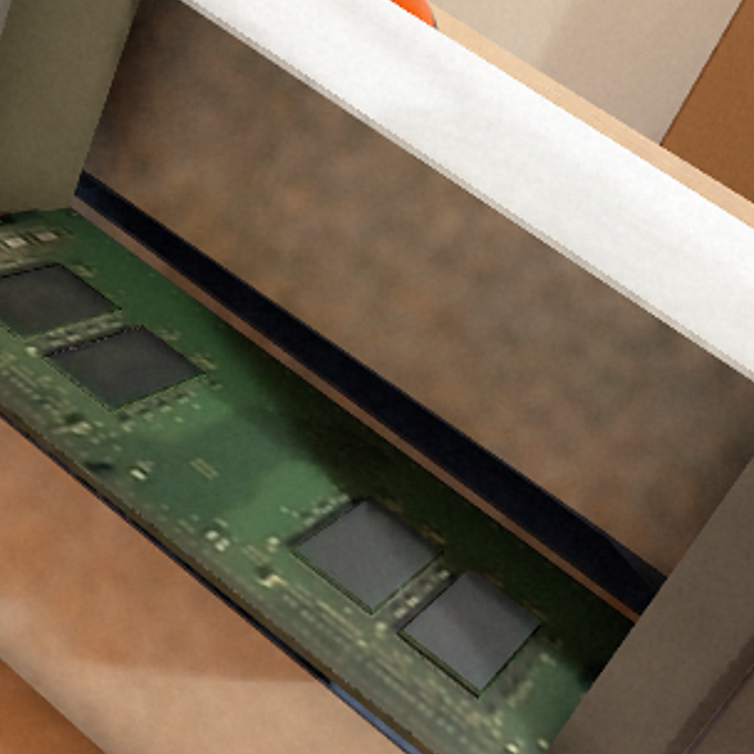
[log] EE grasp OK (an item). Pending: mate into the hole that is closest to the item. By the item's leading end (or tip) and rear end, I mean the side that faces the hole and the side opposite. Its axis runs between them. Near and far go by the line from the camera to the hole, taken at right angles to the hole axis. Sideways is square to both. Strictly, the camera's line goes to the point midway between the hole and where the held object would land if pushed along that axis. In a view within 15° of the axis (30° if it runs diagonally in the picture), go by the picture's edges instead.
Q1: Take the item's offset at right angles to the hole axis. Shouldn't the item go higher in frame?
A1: Yes
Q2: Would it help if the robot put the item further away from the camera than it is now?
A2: No
